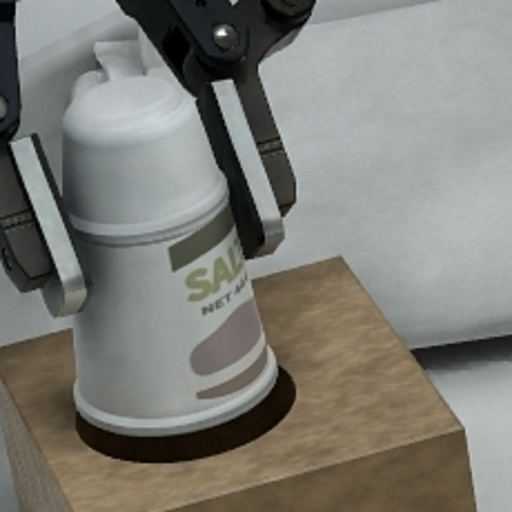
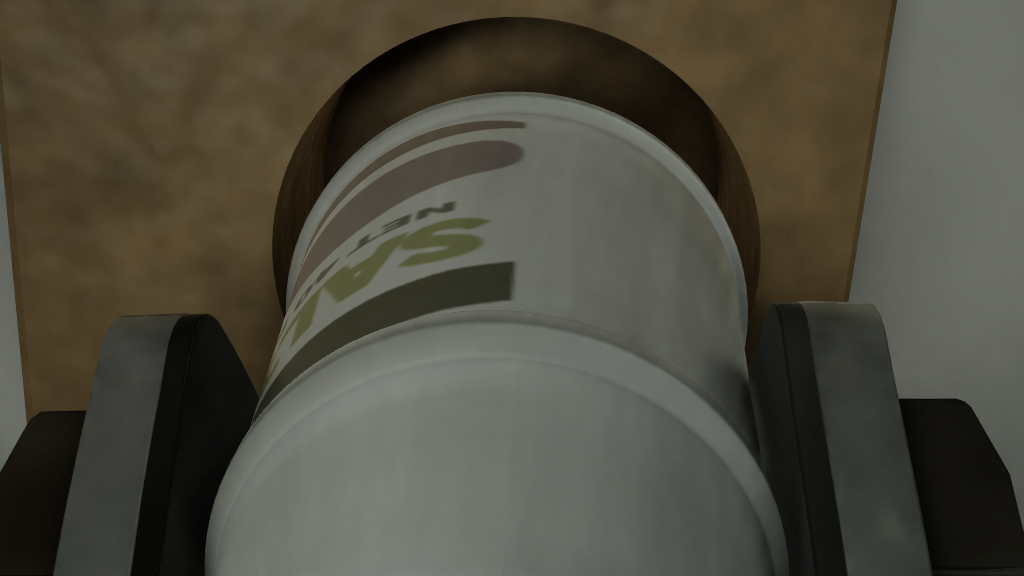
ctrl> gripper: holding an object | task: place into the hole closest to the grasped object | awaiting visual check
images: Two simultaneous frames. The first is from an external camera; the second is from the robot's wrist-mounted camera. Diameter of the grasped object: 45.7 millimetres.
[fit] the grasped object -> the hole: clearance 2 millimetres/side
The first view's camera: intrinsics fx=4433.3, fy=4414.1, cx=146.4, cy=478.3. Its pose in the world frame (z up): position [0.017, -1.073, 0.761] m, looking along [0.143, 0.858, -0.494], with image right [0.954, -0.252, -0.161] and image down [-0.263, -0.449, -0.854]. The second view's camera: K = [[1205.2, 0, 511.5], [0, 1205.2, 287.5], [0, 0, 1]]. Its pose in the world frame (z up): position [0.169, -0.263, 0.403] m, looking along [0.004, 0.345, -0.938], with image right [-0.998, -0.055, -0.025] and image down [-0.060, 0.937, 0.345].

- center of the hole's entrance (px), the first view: (185, 406)
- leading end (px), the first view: (176, 386)
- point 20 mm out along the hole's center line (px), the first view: (171, 327)
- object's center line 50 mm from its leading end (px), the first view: (141, 187)
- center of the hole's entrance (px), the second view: (515, 264)
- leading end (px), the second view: (516, 315)
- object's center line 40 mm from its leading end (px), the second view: (499, 526)
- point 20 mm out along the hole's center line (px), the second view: (510, 340)
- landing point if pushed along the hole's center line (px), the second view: (516, 304)
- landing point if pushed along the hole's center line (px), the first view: (178, 398)
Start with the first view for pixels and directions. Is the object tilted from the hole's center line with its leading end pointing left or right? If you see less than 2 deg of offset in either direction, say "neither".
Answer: neither
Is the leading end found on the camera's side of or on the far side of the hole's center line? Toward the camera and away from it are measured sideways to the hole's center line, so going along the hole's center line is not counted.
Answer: far side
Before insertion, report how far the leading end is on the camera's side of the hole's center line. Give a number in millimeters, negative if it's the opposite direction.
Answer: -4.2
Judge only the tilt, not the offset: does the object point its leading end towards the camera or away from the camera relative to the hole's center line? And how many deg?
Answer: towards, 0.3 deg
